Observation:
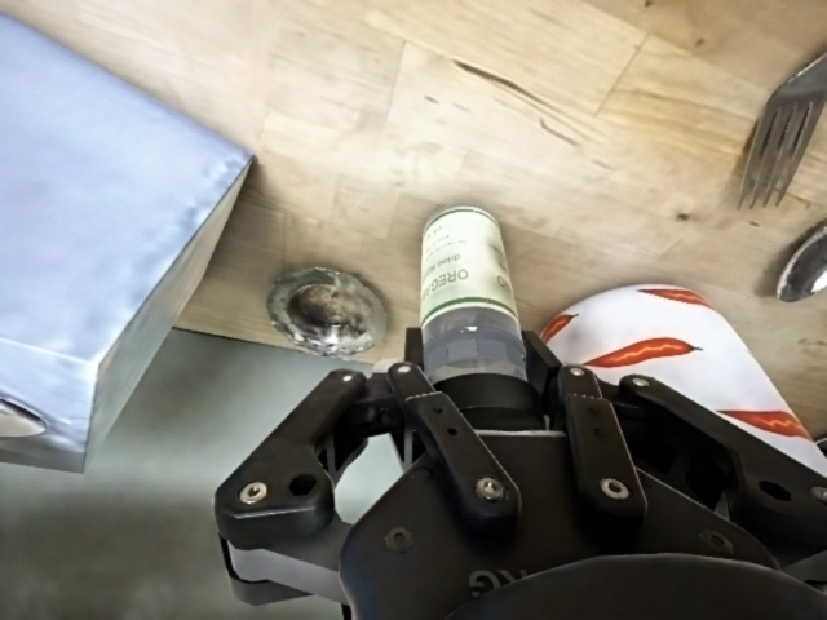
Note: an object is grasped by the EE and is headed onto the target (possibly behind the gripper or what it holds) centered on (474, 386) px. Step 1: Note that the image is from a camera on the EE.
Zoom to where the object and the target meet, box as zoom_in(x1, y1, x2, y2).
zoom_in(370, 280, 570, 480)
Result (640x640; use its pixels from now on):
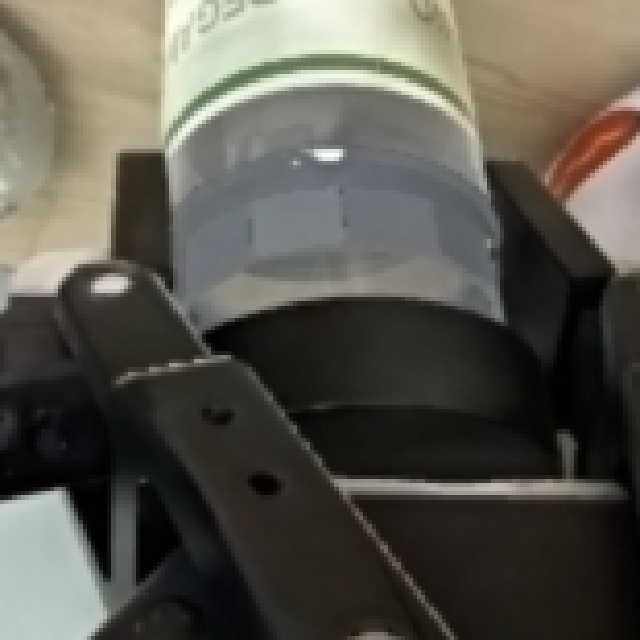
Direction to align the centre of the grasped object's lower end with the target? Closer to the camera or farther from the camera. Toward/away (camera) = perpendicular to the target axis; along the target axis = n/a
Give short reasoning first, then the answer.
Leading end at (342, 397), target at (334, 339)
Gap along the axis ≈ 6.7 mm
Pushed straight on, it lands at (337, 352)
Its miss has a component of 13.2 px farther from the camera
Scale that way ≈ 3.81 px/mm
Offset = 13.2 / 3.81 = 3.5 mm
Answer: Closer
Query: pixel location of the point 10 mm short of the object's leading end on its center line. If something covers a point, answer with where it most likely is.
(352, 471)
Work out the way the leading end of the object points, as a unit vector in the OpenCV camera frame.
[0.00, -0.75, 0.66]
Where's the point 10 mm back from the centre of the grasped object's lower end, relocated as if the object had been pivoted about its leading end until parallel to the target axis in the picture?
(351, 471)
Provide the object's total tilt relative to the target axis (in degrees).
1
